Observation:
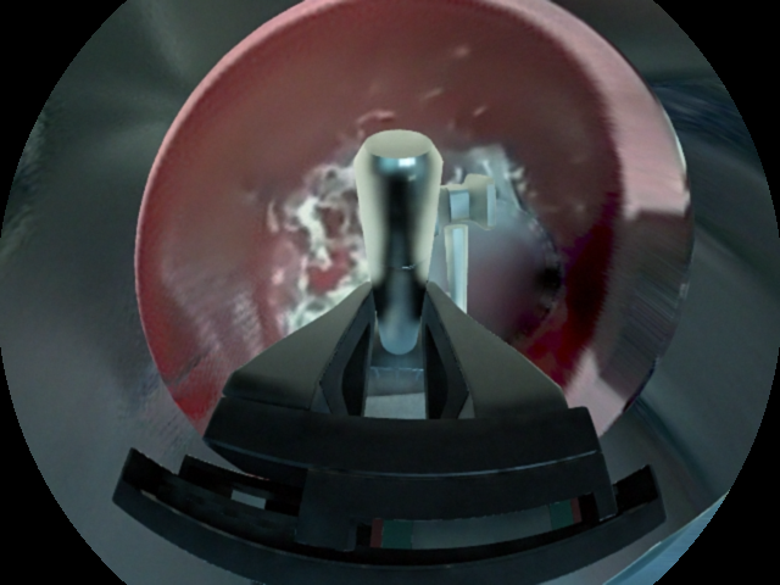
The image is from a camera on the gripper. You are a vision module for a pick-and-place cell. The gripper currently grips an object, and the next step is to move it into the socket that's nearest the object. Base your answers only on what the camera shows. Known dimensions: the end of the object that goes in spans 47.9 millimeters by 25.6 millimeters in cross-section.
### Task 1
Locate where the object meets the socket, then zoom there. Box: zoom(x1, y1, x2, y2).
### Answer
zoom(110, 10, 580, 480)
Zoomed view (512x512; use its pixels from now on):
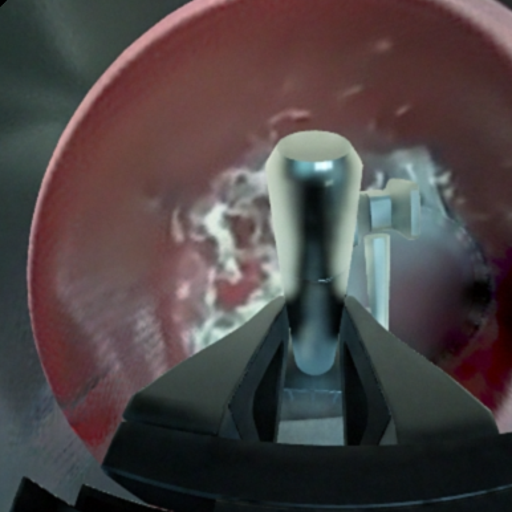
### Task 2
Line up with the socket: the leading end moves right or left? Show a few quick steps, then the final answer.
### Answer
Leading end at (314, 382), socket at (319, 395)
Gap along the axis ≈ 22.0 mm
Pushed straight in, it lands at (313, 394)
Its miss has a component of 5.6 px left
Scale that way ≈ 1.57 px/mm
Offset = 5.6 / 1.57 = 3.6 mm
Answer: right
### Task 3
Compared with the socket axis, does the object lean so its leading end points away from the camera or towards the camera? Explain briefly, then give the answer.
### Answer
If it were straight, the object would be seen about 21° from end-on
It's seen about 18° from end-on
Its rear end leans 21 - 18 = 3° towards the camera, so its leading end points away from the camera
Answer: away
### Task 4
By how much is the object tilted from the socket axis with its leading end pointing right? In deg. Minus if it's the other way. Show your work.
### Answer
Leading end at (314, 382)
50 mm back along its center line: (314, 345)
If it were straight, that would be at (317, 339)
The difference has a component of 1.9 px left
At about 2.39 px/mm, that's 1.9 / 2.39 = 0.8 mm
Its rear end leans asin(0.8 / 50) = 1° that way, so its leading end points right
Answer: +1
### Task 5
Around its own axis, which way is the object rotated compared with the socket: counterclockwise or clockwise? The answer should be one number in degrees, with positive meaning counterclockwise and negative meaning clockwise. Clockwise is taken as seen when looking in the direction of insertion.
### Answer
-9
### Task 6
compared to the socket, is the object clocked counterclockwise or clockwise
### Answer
clockwise
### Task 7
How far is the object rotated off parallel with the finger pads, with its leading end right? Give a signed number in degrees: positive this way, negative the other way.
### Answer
0
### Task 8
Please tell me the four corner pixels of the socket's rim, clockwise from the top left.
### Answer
(277, 376), (356, 370), (363, 414), (278, 421)
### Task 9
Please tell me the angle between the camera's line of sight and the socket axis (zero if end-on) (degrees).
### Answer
19
